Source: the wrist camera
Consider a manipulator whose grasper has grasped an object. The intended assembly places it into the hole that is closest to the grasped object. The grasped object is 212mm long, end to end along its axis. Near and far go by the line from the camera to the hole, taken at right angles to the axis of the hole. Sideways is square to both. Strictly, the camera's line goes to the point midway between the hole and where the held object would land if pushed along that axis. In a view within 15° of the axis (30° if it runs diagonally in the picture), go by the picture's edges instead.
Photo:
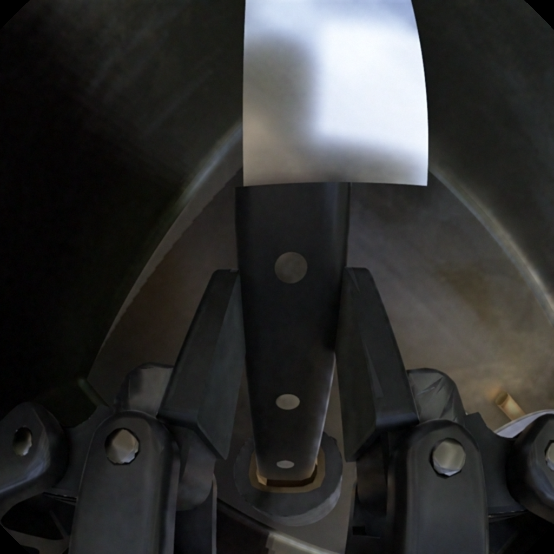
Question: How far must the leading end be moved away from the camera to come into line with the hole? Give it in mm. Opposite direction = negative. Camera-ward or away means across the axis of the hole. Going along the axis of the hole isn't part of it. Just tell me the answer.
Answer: 0
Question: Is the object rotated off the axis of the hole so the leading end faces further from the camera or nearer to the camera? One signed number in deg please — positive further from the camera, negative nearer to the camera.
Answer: -3
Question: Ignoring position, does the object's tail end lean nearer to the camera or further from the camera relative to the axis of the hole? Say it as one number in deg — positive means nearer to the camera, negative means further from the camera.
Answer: -3
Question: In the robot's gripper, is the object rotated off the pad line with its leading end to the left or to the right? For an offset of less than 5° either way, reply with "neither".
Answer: neither
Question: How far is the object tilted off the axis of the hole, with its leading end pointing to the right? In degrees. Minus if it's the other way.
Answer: -11
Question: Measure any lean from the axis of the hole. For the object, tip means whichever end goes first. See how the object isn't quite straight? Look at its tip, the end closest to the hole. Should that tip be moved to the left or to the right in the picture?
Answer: Right
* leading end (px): (286, 462)
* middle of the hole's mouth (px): (286, 465)
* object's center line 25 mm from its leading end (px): (286, 435)
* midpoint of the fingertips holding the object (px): (291, 300)
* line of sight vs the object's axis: 28°
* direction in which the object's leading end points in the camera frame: [0.02, 0.93, 0.35]
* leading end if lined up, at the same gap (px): (285, 463)
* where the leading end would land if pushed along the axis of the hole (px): (287, 465)
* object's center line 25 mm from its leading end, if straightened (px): (276, 441)
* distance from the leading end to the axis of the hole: 0 mm
